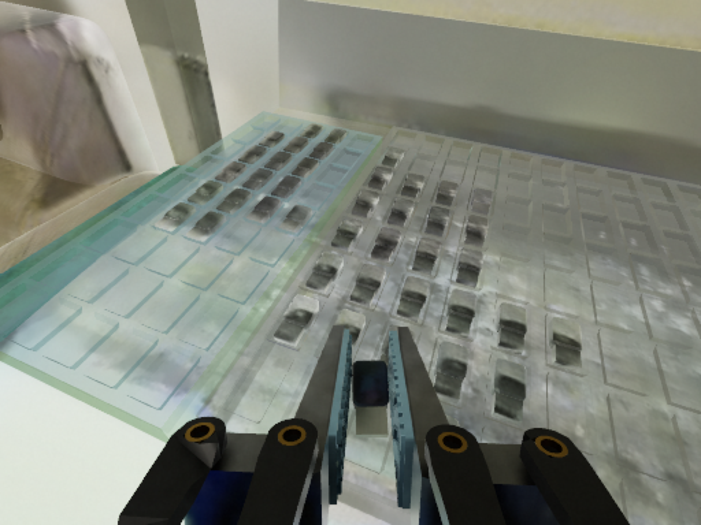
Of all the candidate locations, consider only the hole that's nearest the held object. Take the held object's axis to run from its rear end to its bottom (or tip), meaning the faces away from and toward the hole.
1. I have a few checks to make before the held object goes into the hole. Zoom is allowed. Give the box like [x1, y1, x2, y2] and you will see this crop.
[280, 330, 450, 500]
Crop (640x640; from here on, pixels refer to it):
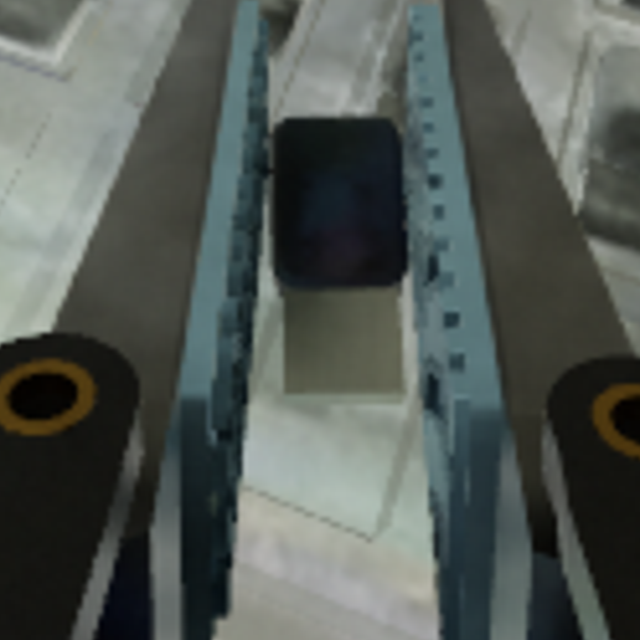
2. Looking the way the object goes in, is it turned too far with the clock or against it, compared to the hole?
Against it
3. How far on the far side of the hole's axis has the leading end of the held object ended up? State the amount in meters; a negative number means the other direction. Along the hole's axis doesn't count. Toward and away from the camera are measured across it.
0.0034
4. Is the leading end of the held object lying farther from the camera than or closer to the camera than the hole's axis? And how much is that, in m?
farther, 0.0034 m
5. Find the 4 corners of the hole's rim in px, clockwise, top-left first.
(311, 194), (465, 249), (384, 545), (207, 473)
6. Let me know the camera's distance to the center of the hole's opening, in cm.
17.1 cm
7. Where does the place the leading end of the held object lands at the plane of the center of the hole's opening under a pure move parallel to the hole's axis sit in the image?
(329, 320)
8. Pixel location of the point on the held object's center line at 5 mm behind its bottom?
(339, 248)
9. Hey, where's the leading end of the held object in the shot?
(338, 265)
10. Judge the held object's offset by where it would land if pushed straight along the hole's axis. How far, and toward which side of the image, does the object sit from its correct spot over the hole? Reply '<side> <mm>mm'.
left 2.5mm
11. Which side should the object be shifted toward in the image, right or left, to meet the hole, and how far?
Right, 2.5 mm
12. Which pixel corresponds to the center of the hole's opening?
(344, 354)
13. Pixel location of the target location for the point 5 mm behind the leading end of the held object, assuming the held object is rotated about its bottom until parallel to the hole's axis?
(342, 243)
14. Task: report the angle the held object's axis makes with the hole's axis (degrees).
8°
